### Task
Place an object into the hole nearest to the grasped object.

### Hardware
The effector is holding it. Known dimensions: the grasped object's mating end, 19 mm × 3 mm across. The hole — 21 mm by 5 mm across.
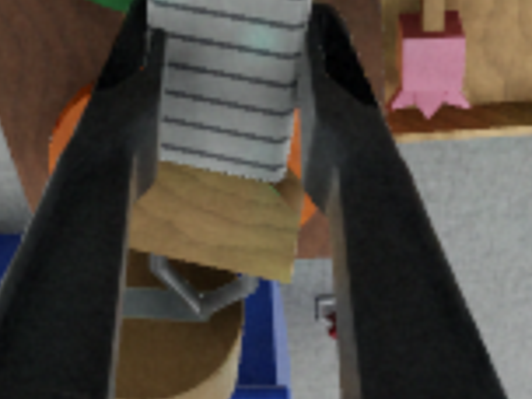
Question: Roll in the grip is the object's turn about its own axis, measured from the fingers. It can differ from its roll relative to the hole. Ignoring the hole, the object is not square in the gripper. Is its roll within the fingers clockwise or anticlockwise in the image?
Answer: Clockwise
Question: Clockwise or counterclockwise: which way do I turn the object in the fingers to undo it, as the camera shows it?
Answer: counterclockwise
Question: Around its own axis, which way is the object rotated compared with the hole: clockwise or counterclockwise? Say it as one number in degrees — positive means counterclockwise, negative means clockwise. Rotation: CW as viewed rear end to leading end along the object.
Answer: -10
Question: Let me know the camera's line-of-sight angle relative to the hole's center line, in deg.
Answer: 32°
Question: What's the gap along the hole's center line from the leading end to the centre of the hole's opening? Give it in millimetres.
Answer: 1.4 mm
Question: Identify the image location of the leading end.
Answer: [198, 314]
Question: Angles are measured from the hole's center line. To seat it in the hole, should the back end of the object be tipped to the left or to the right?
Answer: left
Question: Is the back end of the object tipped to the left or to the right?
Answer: right
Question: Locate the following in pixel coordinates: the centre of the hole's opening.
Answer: [146, 303]
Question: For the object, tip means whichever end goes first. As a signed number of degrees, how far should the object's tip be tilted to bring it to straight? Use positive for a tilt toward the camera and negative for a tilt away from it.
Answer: -10°
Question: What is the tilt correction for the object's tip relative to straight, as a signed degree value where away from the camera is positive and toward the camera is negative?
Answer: +10°
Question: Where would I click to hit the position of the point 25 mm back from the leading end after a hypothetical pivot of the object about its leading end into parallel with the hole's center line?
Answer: [205, 224]
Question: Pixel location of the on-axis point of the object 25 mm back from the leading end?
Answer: [210, 204]
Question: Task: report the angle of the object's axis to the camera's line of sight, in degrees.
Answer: 41°
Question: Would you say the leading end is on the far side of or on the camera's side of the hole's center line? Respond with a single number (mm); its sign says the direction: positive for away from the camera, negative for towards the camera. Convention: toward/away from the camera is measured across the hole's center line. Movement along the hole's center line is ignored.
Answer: -2.7
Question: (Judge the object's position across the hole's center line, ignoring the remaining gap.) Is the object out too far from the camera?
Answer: No
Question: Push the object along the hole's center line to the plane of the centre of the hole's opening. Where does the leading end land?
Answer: [198, 318]
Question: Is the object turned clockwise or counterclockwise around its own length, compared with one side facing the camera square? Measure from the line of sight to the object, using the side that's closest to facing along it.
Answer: clockwise
